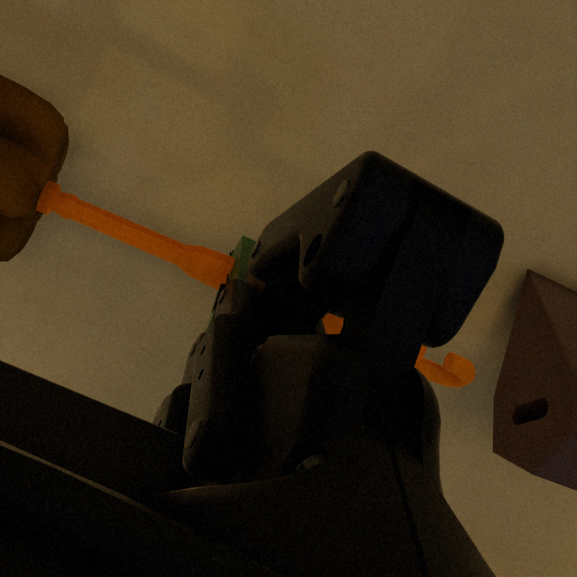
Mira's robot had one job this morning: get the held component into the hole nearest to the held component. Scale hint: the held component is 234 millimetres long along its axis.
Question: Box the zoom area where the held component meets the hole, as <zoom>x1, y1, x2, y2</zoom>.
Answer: <zoom>357, 270, 577, 490</zoom>
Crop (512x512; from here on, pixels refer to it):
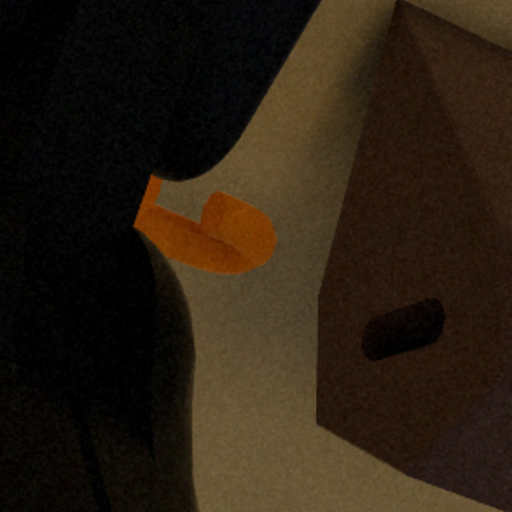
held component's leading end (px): (262, 255)
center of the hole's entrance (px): (401, 330)
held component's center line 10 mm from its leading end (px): (209, 232)
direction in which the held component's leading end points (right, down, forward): [0.88, 0.39, 0.27]
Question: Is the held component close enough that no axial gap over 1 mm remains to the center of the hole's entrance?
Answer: no
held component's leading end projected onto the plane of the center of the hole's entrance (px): (401, 311)
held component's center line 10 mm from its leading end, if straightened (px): (208, 233)
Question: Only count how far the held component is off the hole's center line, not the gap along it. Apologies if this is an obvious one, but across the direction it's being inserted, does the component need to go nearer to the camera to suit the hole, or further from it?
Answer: nearer
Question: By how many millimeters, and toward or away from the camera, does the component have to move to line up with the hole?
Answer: 1.5 mm toward the camera.
